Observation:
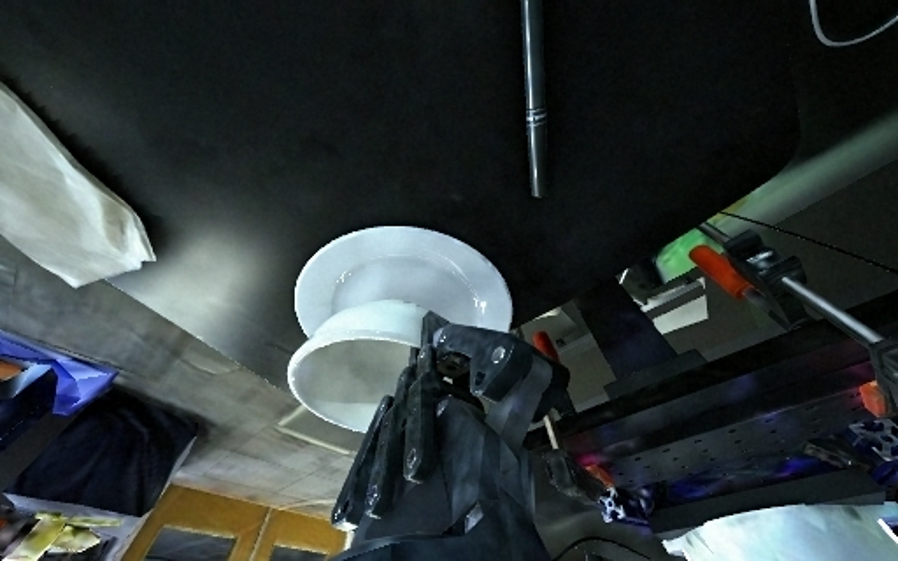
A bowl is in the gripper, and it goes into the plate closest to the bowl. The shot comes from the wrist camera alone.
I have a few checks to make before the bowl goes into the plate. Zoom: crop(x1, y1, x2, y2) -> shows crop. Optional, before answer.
crop(190, 140, 550, 500)
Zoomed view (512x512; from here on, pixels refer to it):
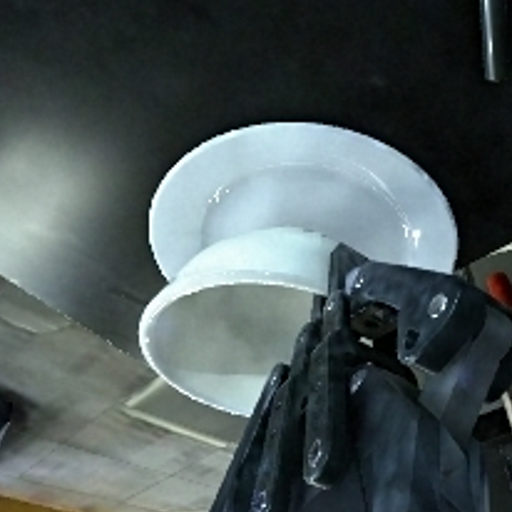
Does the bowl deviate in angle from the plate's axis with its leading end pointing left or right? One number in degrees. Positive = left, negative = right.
-2
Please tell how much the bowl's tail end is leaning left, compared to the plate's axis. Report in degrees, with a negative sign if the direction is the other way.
+2
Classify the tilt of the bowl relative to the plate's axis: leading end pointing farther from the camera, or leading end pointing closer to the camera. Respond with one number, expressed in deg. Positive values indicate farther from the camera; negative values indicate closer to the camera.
-1
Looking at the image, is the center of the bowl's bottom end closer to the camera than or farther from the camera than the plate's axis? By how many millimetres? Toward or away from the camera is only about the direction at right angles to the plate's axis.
Hard to tell from this view: probably between 2.0 mm closer and 8.0 mm farther. A closer look or another angle would help.
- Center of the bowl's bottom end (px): [295, 269]
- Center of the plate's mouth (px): [307, 261]
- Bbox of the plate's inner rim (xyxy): [159, 136, 448, 342]
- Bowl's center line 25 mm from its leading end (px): [288, 301]
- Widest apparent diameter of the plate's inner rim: 291 px
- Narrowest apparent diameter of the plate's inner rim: 205 px
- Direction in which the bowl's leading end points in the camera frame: [0.02, -0.62, 0.79]
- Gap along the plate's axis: 5.9 mm
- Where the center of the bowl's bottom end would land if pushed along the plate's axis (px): [296, 262]
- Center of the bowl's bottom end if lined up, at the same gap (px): [306, 267]
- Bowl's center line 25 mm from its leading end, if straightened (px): [289, 301]
